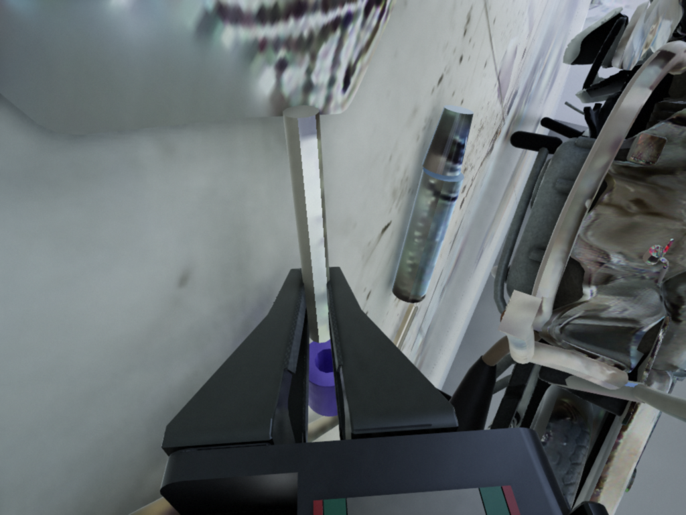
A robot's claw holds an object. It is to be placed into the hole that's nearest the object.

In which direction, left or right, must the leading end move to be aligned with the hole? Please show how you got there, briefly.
Leading end at [320, 333], hole at [328, 360]
Gap along the axis ≈ 16.4 mm
Pushed straight in, it lands at [322, 355]
Its miss has a component of 5.0 px left
Scale that way ≈ 2.47 px/mm
Offset = 5.0 / 2.47 = 2.0 mm
=> Right
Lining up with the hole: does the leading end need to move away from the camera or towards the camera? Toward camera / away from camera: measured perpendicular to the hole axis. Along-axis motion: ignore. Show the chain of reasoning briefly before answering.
Leading end at [320, 333], hole at [328, 360]
Gap along the axis ≈ 16.4 mm
Pushed straight in, it lands at [322, 355]
Its miss has a component of 5.5 px away from the camera
Scale that way ≈ 2.21 px/mm
Offset = 5.5 / 2.21 = 2.5 mm
=> Towards
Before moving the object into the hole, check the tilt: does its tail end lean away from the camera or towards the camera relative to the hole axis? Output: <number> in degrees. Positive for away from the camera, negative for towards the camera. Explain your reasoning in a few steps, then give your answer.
If it were straight, the object would be seen about 33° from end-on
It's seen about 41° from end-on
Its tail end leans 41 - 33 = 8° away from the camera, so its leading end points towards the camera
=> 8
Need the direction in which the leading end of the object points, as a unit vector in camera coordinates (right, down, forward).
[0.03, 0.78, 0.63]
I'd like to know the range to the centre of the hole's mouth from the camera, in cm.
16.8 cm
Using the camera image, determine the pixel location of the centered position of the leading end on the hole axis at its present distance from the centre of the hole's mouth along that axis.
[326, 338]
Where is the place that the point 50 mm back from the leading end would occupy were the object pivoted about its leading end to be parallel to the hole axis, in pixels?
[313, 237]
